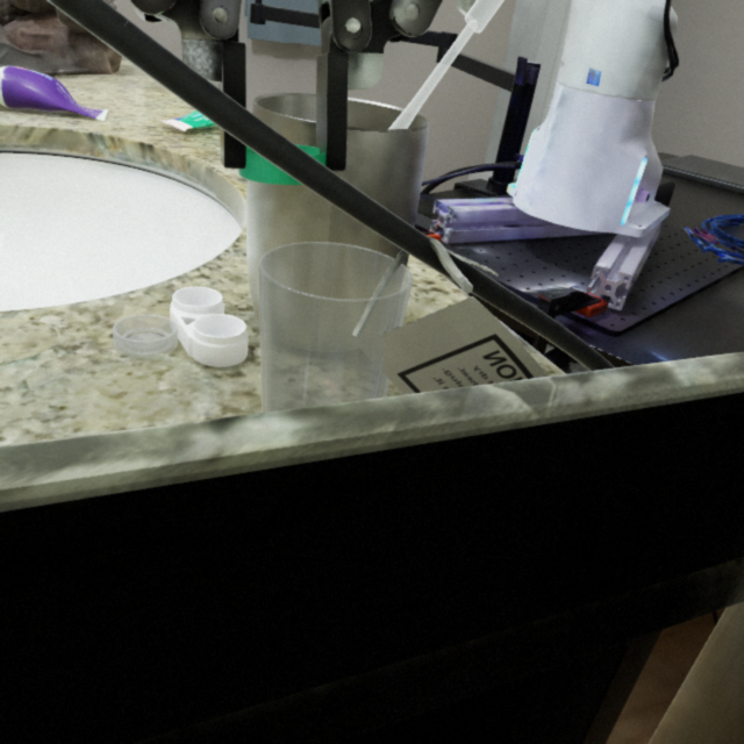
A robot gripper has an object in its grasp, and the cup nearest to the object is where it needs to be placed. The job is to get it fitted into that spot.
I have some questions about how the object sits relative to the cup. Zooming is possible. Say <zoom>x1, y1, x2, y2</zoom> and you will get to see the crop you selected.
<zoom>80, 0, 460, 380</zoom>
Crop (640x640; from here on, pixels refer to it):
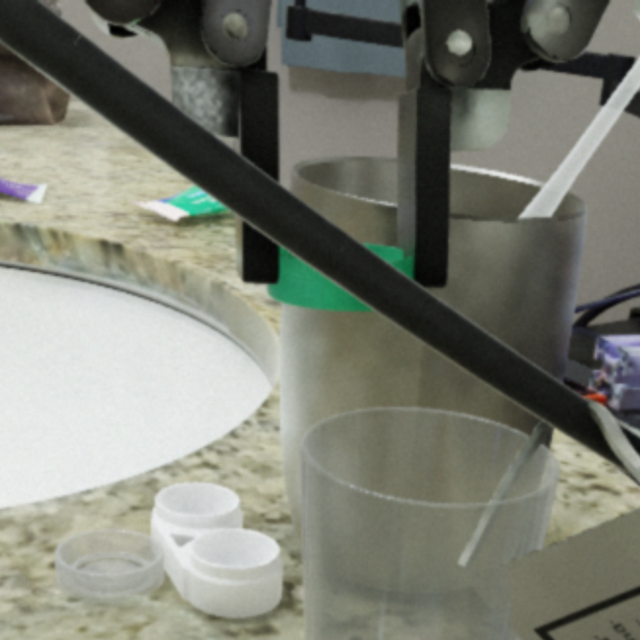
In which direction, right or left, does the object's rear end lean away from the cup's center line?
Left
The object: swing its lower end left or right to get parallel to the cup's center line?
Left
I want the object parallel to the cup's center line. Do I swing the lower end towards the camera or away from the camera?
Away
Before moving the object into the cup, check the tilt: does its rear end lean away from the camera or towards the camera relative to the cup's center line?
Away
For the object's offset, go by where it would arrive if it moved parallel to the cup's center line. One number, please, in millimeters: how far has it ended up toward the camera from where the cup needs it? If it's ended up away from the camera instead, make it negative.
-19.8 mm
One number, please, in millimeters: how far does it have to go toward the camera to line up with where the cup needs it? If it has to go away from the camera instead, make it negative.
+19.8 mm
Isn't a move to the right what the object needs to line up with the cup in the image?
Yes
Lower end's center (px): (341, 298)
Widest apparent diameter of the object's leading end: 147 px
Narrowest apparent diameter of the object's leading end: 26 px
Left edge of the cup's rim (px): (307, 440)
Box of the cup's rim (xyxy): [307, 408, 551, 503]
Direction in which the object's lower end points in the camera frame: [-0.06, 0.90, 0.43]
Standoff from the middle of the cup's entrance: 23.9 mm
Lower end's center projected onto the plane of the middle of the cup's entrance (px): (334, 409)
